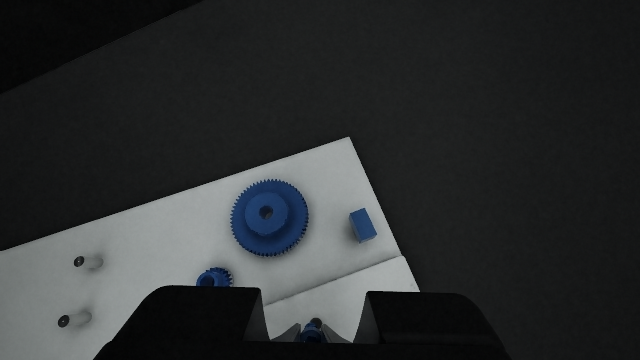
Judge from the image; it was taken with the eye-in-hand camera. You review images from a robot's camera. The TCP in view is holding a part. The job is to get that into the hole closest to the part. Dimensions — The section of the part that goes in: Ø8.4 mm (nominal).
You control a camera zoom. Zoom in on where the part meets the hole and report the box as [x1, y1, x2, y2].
[280, 260, 380, 360]
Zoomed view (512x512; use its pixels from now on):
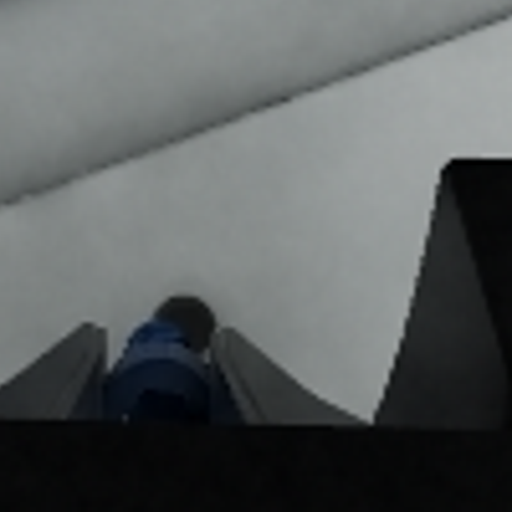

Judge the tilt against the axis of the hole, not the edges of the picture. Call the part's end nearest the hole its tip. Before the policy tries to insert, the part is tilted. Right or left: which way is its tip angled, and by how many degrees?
Left, 3.6 degrees

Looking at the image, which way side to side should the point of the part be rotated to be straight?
Right

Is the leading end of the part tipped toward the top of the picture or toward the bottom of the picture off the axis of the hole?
up

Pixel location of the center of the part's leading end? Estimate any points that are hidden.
[157, 356]

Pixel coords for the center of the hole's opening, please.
[183, 333]

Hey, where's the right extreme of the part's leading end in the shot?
[191, 356]

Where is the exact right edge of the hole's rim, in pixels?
[217, 333]

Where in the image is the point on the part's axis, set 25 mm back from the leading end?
[154, 414]

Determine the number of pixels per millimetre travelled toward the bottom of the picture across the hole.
8.5

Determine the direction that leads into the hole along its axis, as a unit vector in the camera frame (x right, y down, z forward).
[0.04, 0.35, 0.93]

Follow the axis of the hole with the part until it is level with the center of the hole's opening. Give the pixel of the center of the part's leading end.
[167, 334]

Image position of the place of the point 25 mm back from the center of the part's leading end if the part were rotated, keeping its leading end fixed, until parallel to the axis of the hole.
[139, 395]
